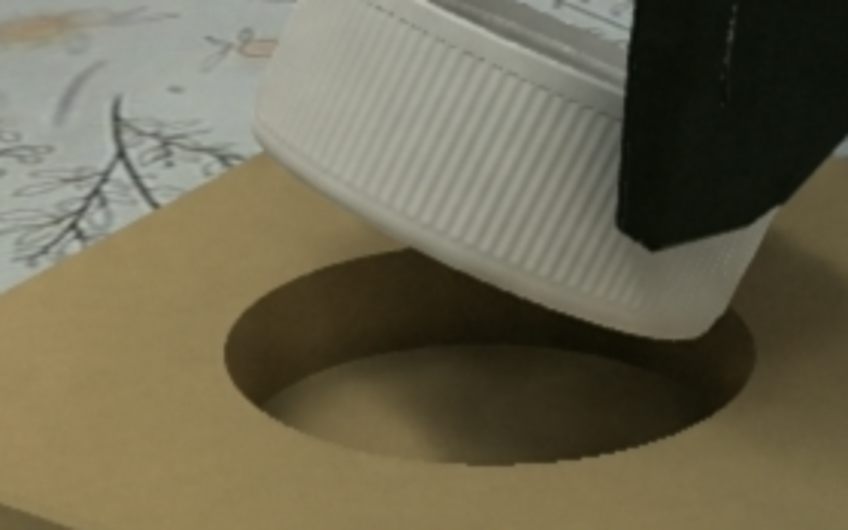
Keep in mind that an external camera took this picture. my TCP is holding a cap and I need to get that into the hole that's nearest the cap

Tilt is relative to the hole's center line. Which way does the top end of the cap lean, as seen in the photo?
Right

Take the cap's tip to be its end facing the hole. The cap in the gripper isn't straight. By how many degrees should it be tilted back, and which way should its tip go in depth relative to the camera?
11°, tip away from the camera

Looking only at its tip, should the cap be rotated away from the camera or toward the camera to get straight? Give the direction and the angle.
Away from the camera, 11°

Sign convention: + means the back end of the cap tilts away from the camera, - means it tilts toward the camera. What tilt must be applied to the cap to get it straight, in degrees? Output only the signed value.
-11

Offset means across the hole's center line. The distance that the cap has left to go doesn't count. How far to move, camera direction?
2.9 mm toward the camera.

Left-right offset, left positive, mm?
0.7 mm
